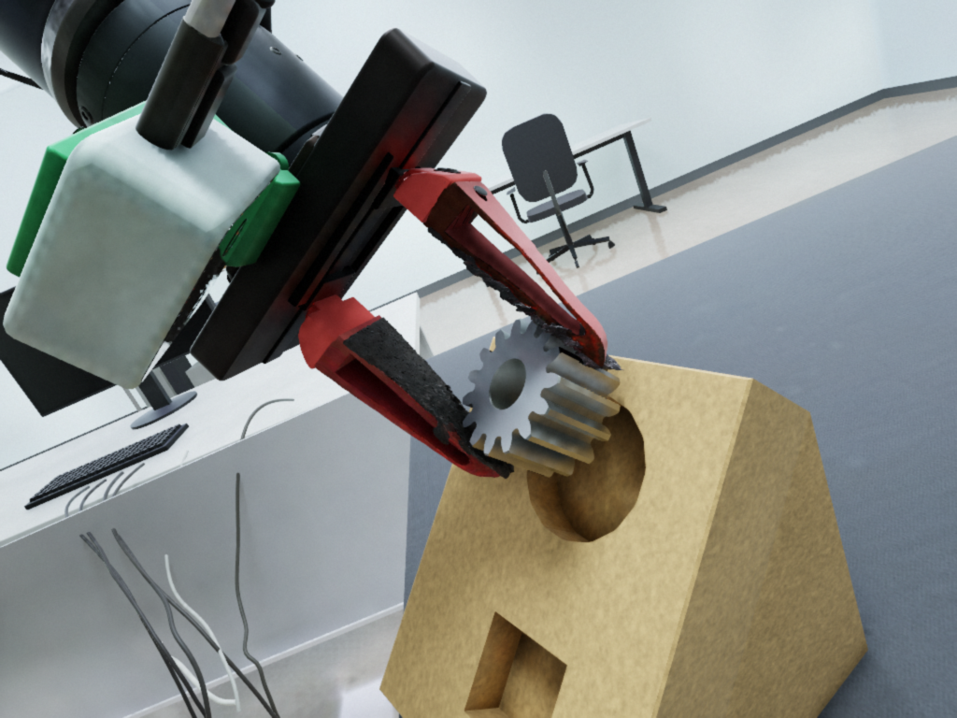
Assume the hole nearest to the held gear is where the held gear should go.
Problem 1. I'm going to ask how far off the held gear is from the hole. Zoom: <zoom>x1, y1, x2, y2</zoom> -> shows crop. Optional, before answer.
<zoom>380, 190, 840, 650</zoom>
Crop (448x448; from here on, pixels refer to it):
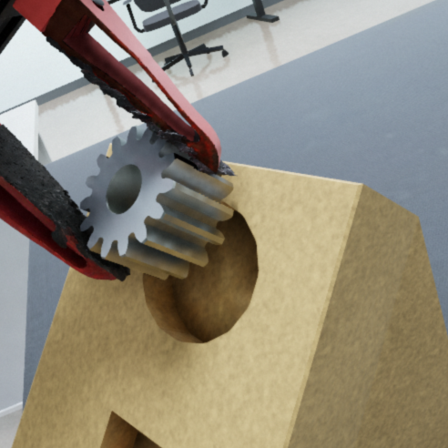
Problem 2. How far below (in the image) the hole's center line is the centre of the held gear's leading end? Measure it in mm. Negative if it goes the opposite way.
-14.6
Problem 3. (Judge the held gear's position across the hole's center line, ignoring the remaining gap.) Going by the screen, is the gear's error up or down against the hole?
The error is up on the screen.
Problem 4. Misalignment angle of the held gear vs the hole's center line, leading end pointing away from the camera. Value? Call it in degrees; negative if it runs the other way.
-5
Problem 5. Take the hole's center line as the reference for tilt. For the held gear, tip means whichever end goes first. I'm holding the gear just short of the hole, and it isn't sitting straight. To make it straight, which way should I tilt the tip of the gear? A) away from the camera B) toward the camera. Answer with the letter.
A
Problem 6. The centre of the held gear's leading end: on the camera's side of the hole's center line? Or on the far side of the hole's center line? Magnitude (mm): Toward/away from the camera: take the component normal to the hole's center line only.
Far side, 8.7 mm
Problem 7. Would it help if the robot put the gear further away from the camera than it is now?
No
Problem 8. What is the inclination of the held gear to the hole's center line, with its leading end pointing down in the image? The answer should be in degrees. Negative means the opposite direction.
3
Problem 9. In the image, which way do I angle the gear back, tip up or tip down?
Tip up
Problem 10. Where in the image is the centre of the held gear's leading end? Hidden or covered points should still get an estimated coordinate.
x=181, y=215
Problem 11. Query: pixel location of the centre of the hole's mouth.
x=195, y=268
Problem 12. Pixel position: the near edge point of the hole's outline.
x=254, y=290
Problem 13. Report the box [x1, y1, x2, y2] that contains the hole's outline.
[142, 198, 258, 343]
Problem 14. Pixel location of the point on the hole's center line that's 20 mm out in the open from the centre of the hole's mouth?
x=151, y=255
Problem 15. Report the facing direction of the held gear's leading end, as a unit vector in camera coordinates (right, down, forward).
[0.77, 0.35, 0.54]
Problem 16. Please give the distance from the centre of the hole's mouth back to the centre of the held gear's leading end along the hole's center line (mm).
3.7 mm
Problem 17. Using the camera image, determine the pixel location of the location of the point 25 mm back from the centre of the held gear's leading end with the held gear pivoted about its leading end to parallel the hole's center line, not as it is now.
x=126, y=195
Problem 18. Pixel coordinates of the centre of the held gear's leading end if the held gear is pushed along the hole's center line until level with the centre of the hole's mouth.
x=188, y=217
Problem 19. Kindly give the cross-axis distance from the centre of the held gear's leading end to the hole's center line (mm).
17.0 mm
